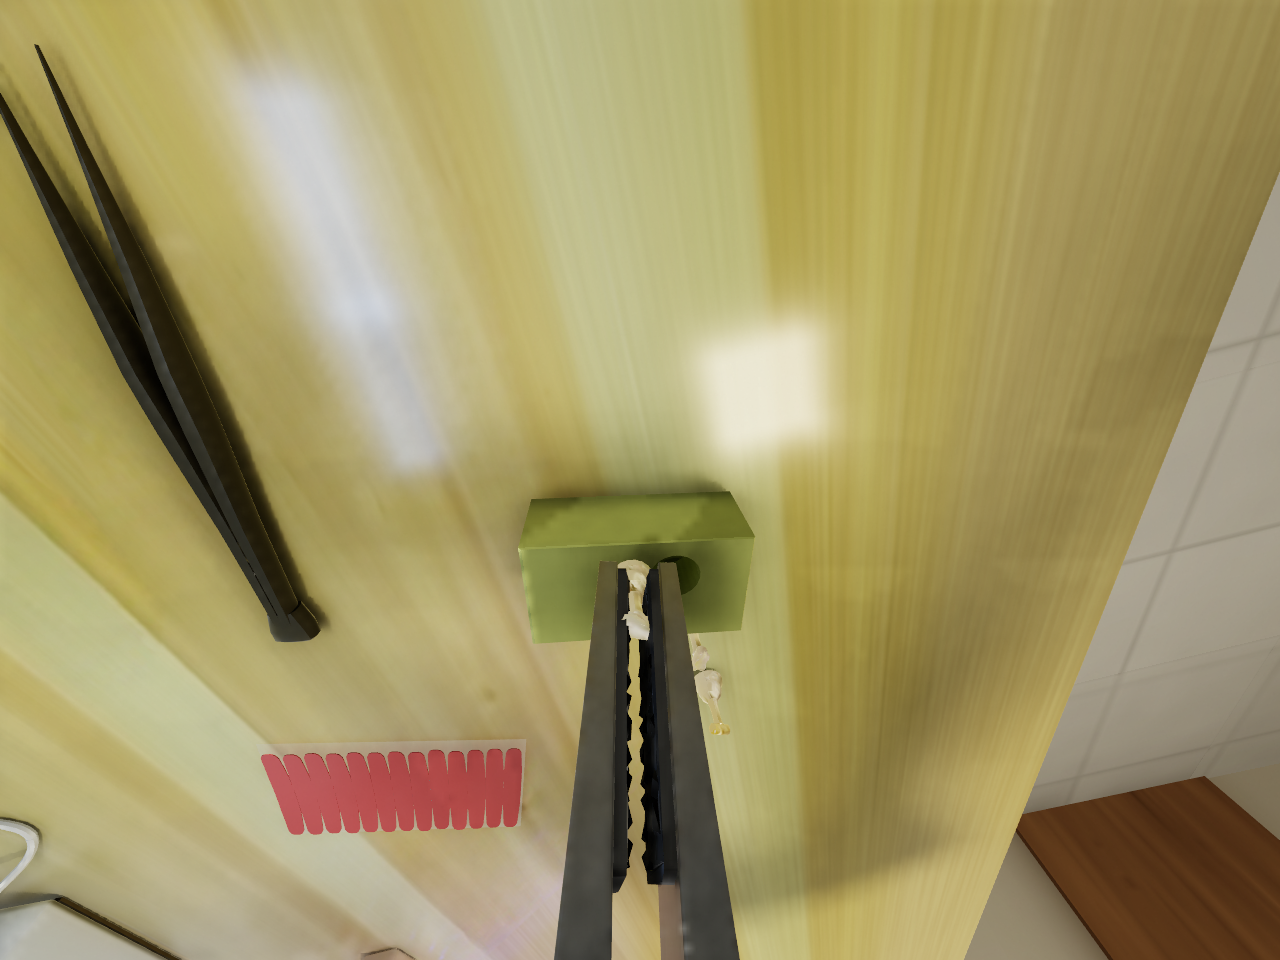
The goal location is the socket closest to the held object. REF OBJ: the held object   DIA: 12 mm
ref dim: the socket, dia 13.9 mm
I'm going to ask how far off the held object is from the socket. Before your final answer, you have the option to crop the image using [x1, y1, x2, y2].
[520, 470, 770, 720]
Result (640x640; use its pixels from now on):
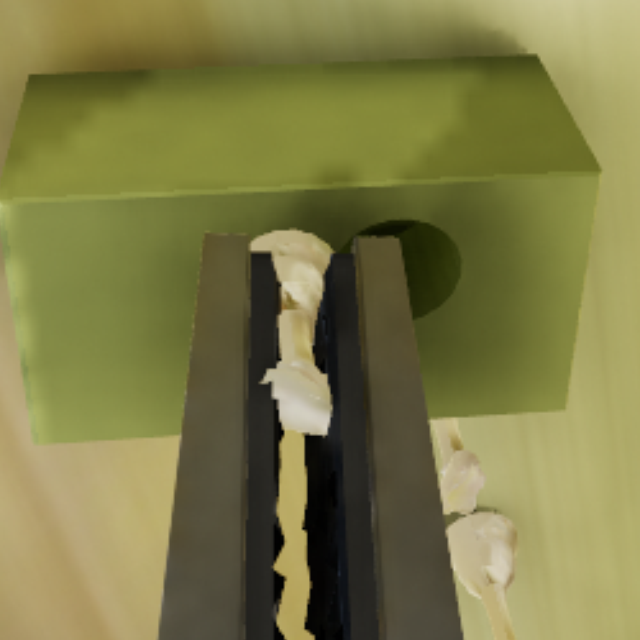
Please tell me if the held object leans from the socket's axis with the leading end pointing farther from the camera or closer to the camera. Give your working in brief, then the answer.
If it were straight, the held object would be seen about 41° from end-on
It's seen about 24° from end-on
Its tail end leans 41 - 24 = 17° closer to the camera, so its leading end points farther from the camera
So: farther
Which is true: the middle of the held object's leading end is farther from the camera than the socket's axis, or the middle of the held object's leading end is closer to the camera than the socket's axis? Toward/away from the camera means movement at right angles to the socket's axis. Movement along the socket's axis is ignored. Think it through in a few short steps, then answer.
Leading end at (286, 285), socket at (396, 272)
Gap along the axis ≈ 4.1 mm
Pushed straight in, it lands at (283, 259)
Its miss has a component of 32.8 px closer to the camera
Scale that way ≈ 7.44 px/mm
Offset = 32.8 / 7.44 = 4.4 mm
So: closer
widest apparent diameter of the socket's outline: 132 px
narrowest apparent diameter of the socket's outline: 101 px
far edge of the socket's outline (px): (403, 322)
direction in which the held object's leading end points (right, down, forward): [-0.07, -0.19, 0.98]
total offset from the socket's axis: 12.3 mm
